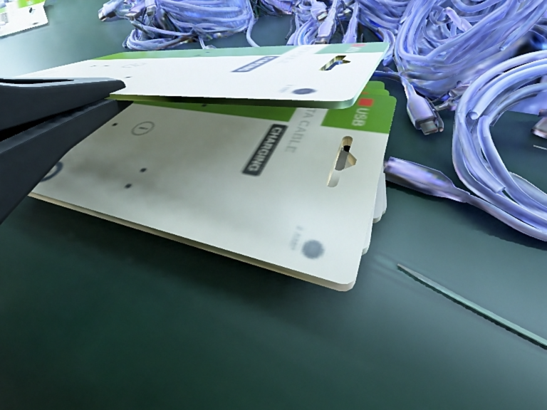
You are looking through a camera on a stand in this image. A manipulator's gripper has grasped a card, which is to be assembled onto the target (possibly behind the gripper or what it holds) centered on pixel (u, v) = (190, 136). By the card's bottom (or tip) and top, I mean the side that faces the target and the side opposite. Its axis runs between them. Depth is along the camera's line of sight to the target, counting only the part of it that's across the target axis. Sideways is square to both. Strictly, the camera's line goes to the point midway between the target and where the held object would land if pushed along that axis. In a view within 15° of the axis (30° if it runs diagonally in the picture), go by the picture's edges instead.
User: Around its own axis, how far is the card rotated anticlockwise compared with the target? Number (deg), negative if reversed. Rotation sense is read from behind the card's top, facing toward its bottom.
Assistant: 1
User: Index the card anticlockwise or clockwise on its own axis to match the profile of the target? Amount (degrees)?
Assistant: clockwise, 1°
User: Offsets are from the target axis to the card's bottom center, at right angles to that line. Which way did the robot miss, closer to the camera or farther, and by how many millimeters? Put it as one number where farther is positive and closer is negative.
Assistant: +27.7 mm
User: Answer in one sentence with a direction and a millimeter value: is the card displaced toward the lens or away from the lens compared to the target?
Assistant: It is displaced 27.7 mm away from the lens.
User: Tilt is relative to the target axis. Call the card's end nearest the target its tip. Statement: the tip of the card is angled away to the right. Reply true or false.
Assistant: false
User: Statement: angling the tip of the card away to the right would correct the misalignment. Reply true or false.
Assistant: true
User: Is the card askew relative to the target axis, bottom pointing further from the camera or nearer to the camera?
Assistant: nearer
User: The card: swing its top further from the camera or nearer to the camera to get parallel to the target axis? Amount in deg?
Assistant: nearer, 12°
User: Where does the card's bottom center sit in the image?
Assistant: [183, 69]
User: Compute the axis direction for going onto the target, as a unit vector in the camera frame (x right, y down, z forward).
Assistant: [0.12, 0.65, 0.75]
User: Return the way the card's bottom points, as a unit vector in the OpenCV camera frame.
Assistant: [0.08, 0.81, 0.58]
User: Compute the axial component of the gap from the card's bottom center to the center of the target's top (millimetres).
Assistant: 19.7 mm
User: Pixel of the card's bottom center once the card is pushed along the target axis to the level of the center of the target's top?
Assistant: [196, 105]
